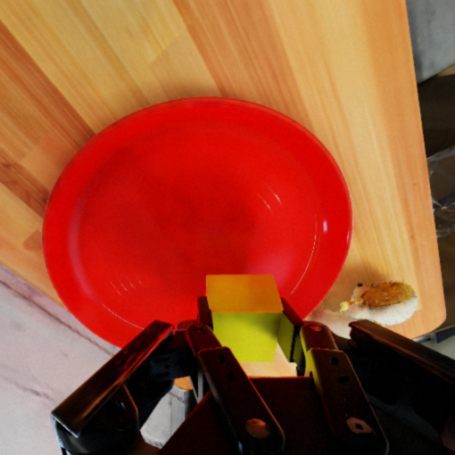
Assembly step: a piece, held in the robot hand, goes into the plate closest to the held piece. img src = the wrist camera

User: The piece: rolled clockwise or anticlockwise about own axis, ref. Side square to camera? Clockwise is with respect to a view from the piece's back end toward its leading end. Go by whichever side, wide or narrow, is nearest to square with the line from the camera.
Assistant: clockwise
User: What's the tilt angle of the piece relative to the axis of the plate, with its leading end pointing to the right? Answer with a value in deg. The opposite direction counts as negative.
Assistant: 1
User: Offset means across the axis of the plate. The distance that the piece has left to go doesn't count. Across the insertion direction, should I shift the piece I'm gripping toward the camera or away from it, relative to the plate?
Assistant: I should shift it toward the camera.
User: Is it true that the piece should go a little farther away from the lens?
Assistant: No
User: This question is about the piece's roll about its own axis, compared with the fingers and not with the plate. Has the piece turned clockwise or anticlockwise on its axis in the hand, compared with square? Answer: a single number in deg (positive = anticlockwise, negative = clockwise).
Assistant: -2
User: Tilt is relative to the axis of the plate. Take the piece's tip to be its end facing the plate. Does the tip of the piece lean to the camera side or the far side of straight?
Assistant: It leans to the far side, by 8°.
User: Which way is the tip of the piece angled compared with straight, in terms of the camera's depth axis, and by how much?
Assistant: Away from the camera, 8°
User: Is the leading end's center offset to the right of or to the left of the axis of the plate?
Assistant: right
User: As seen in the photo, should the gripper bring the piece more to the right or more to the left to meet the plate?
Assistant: It should bring it more to the left.
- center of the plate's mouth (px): [197, 275]
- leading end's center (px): [236, 300]
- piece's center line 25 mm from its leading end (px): [244, 326]
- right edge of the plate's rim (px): [348, 241]
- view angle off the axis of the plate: 38 degrees
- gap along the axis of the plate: 7 mm
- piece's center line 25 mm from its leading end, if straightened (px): [245, 330]
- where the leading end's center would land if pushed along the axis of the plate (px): [234, 293]
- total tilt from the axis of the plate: 8 degrees
